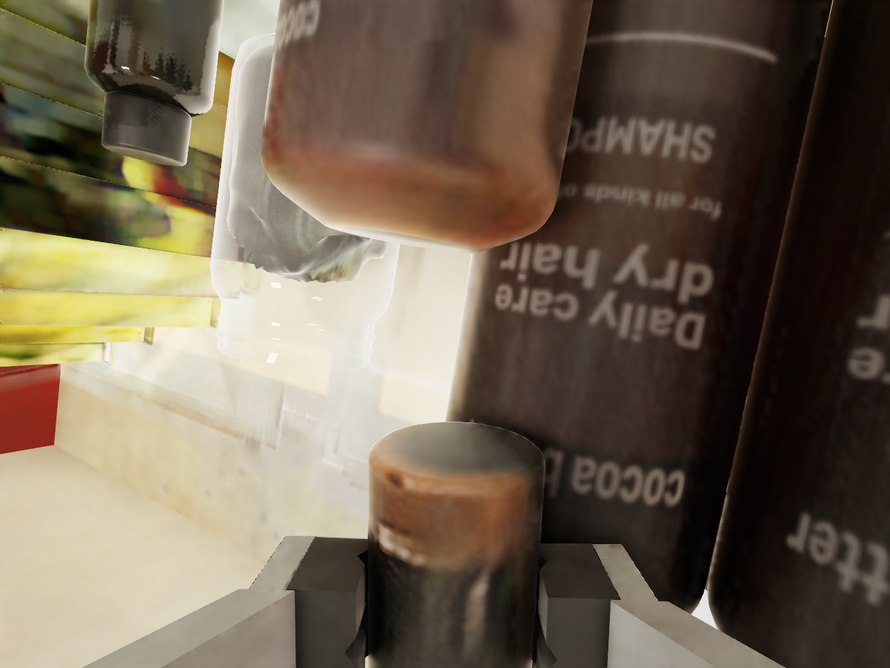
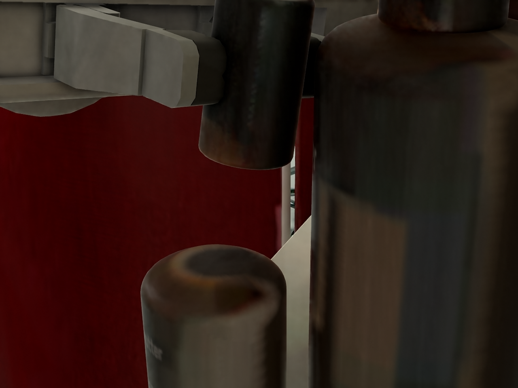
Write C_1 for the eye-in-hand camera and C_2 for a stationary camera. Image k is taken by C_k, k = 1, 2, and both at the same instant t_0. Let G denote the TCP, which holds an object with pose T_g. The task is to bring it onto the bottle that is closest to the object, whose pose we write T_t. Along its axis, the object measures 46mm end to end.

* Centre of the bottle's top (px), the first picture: (404, 240)
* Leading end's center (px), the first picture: (456, 446)
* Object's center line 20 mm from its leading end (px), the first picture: (452, 565)
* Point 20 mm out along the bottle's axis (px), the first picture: (385, 369)
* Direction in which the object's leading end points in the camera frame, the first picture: [0.03, -0.99, -0.15]
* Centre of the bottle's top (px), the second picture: (213, 262)
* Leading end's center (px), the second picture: (245, 154)
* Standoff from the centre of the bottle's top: 30.1 mm
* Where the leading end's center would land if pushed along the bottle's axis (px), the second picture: (246, 248)
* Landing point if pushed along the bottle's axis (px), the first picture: (488, 252)

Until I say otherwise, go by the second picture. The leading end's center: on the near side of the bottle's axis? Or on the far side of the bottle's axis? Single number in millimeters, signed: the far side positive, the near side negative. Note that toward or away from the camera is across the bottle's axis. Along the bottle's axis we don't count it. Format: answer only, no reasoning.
8.0

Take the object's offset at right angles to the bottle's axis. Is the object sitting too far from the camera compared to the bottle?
Yes

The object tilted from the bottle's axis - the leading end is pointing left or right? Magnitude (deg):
8° left

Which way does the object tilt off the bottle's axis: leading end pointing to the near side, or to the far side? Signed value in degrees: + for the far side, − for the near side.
-1

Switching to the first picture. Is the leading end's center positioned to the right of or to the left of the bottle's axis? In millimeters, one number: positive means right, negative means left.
12.8

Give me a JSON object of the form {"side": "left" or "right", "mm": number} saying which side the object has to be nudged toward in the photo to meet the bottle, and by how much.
{"side": "left", "mm": 12.8}

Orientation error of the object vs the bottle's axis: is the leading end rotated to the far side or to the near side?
Near side

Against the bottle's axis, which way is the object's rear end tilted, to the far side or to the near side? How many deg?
3° to the far side
